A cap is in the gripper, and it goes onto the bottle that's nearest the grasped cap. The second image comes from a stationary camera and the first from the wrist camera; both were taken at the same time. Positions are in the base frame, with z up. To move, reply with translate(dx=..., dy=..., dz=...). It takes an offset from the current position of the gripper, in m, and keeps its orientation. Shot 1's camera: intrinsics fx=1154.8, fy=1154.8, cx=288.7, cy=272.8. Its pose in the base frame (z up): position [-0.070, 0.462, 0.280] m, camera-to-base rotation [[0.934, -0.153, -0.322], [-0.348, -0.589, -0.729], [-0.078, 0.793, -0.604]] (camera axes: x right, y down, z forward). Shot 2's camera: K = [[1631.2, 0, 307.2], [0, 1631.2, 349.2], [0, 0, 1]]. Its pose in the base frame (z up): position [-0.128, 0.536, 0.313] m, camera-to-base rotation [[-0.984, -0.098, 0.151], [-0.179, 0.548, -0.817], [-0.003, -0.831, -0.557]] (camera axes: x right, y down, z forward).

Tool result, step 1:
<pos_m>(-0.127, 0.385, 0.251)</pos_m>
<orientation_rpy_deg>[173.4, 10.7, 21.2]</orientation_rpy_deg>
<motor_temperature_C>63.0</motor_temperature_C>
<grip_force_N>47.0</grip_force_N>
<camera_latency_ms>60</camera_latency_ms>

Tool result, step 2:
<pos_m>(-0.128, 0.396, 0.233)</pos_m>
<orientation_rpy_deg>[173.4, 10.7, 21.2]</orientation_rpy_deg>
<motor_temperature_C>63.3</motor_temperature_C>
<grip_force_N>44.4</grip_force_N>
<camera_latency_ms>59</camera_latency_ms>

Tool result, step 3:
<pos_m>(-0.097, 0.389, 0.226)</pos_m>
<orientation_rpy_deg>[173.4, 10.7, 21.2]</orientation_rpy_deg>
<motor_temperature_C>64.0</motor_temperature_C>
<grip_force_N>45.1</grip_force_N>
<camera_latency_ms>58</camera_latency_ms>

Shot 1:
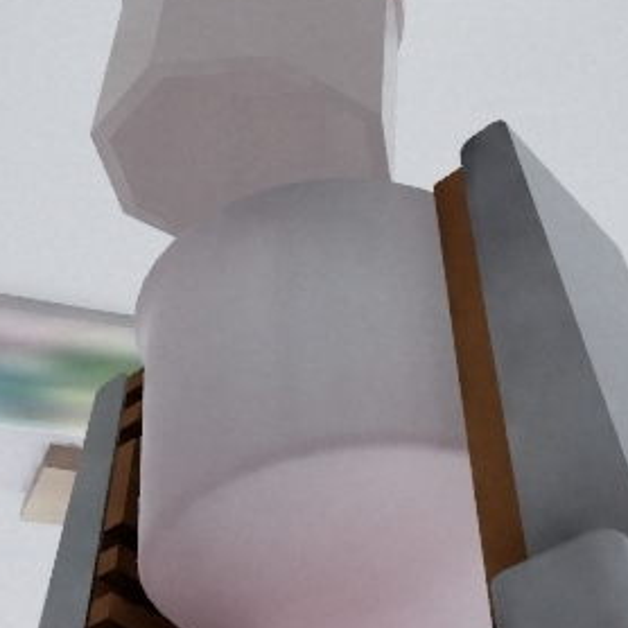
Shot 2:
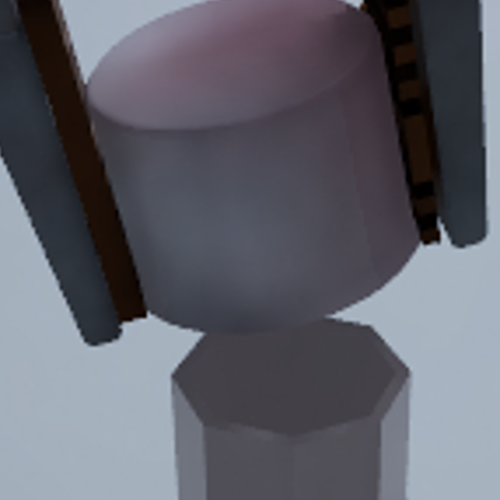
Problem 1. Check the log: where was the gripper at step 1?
(-0.127, 0.385, 0.251)
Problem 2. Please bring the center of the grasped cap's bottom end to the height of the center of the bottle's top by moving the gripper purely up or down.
translate(dx=0.000, dy=0.000, dz=-0.008)
